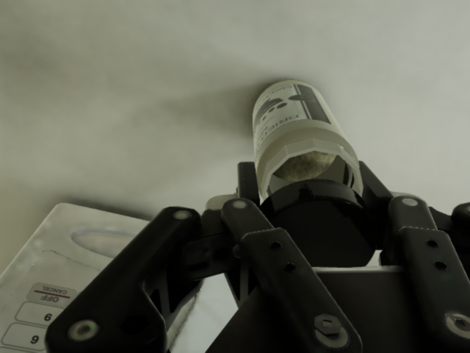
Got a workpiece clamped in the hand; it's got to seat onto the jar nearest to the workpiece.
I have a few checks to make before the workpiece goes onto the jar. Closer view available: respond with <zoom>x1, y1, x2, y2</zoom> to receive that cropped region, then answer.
<zoom>140, 120, 370, 350</zoom>
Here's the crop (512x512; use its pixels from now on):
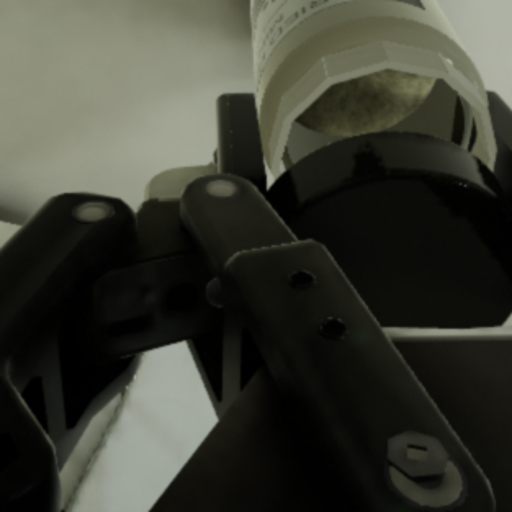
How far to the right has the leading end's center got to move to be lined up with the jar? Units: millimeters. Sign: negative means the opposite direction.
+4.4
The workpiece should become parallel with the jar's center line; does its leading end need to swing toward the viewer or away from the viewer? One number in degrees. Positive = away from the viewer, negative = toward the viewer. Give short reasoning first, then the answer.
If it were straight, the workpiece would be seen about 37° from end-on
It's seen about 41° from end-on
Its back end leans 41 - 37 = 4° away from the viewer, so its leading end points toward the viewer
So: +4
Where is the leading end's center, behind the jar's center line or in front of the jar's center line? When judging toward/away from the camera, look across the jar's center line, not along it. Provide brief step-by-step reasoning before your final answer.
Leading end at x=377, y=239, jar at x=384, y=164
Gap along the axis ≈ 6.3 mm
Pushed straight on, it lands at x=372, y=218
Its miss has a component of 49.4 px away from the viewer
Scale that way ≈ 4.77 px/mm
Offset = 49.4 / 4.77 = 10.4 mm
So: behind
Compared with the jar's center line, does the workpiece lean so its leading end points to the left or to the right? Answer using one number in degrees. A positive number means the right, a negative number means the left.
-1
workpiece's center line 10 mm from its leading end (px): x=388, y=278
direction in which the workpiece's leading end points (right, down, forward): [-0.02, -0.54, 0.84]
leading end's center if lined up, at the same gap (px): x=390, y=183
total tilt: 4 degrees
